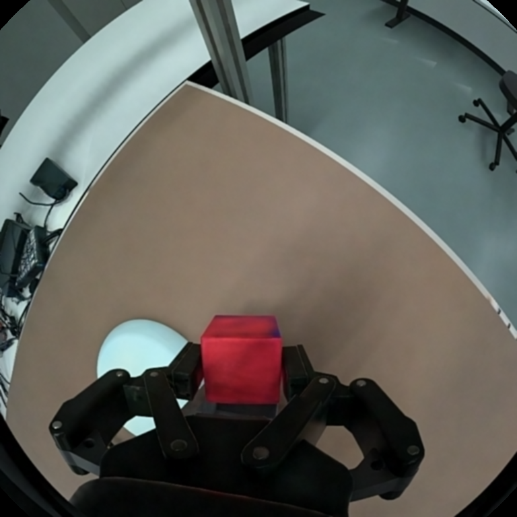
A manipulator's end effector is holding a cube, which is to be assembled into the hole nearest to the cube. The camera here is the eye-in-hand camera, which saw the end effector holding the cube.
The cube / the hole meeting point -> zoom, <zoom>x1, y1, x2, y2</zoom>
<zoom>130, 290, 300, 460</zoom>
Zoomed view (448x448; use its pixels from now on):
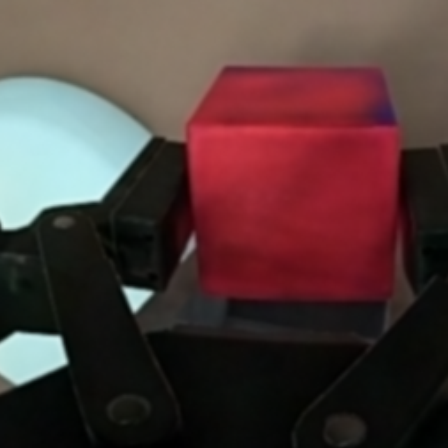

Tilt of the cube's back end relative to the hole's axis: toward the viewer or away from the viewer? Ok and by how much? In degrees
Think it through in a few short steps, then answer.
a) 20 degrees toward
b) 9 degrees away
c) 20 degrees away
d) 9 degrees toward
Leading end at (301, 251)
30 mm back along its center line: (298, 159)
If it were straight, that would be at (310, 154)
The difference has a component of 4.3 px toward the viewer
At about 0.95 px/mm, that's 4.3 / 0.95 = 4.5 mm
Its back end leans asin(4.5 / 30) = 9° that way, so its leading end points away from the viewer
Answer: d

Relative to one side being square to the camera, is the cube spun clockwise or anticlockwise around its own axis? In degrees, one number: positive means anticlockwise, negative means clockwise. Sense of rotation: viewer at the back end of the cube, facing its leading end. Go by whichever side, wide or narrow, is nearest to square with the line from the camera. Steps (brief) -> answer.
Across its leading end, its midline runs from (216, 248) to (387, 251)
Square to the camera, that would run from (215, 251) to (386, 248)
So it's rolled about 4° clockwise
Answer: -4

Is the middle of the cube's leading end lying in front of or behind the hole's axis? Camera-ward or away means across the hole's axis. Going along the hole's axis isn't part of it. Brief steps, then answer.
Leading end at (301, 251), hole at (295, 293)
Gap along the axis ≈ 10.5 mm
Pushed straight in, it lands at (298, 282)
Its miss has a component of 11.0 px away from the viewer
Scale that way ≈ 1.53 px/mm
Offset = 11.0 / 1.53 = 7.2 mm
Answer: behind

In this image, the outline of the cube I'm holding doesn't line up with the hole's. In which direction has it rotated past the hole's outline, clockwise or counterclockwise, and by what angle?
Counterclockwise, 7°.

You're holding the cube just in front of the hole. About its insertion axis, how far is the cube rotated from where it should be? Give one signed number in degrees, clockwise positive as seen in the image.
-7°

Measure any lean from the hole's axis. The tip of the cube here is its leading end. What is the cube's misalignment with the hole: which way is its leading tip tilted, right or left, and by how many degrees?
Right, 6 degrees

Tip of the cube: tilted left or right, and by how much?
Right by 6°
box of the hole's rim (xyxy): [172, 244, 392, 355]
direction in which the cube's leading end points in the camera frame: [0.00, 1.00, 0.03]
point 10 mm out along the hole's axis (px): (298, 263)
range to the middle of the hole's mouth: 18.5 cm
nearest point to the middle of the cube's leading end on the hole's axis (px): (298, 261)
